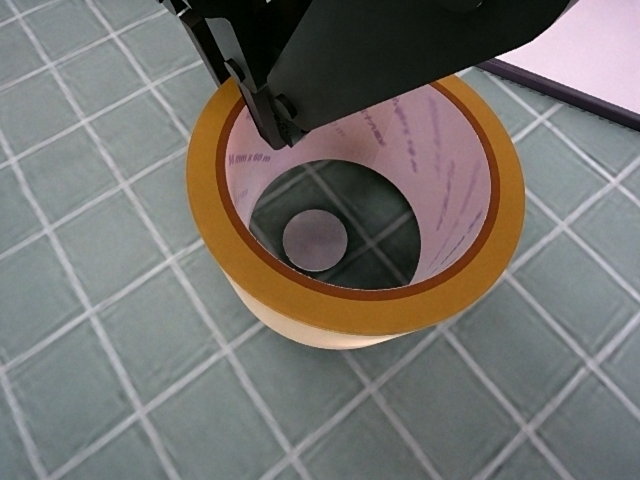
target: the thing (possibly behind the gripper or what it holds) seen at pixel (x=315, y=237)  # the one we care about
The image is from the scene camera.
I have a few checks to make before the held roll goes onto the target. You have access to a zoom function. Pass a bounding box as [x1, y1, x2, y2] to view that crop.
[170, 70, 530, 430]
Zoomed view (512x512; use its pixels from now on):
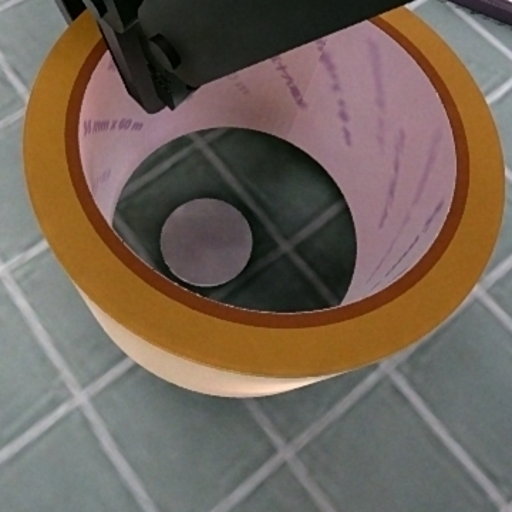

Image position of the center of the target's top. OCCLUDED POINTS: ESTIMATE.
x=206, y=237

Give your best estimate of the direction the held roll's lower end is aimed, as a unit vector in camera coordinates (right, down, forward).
[-0.09, 0.36, 0.93]

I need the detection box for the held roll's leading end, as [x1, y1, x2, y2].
[74, 101, 390, 396]

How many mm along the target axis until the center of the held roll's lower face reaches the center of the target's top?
4.8 mm

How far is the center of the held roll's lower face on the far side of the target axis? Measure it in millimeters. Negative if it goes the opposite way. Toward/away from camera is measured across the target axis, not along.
0.8

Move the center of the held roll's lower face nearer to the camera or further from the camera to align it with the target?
nearer

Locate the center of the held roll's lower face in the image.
x=236, y=231

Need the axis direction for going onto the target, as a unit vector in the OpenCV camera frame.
[-0.01, 0.33, 0.94]

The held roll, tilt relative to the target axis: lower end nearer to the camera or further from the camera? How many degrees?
2° nearer

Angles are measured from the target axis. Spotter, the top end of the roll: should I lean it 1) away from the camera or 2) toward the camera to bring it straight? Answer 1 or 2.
2

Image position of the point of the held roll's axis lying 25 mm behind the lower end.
x=249, y=194

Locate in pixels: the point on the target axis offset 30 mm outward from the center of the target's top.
x=206, y=196

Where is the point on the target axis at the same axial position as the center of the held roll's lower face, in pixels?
x=206, y=232

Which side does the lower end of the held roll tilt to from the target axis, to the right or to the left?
left

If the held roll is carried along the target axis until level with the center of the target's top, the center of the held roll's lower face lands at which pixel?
x=235, y=237
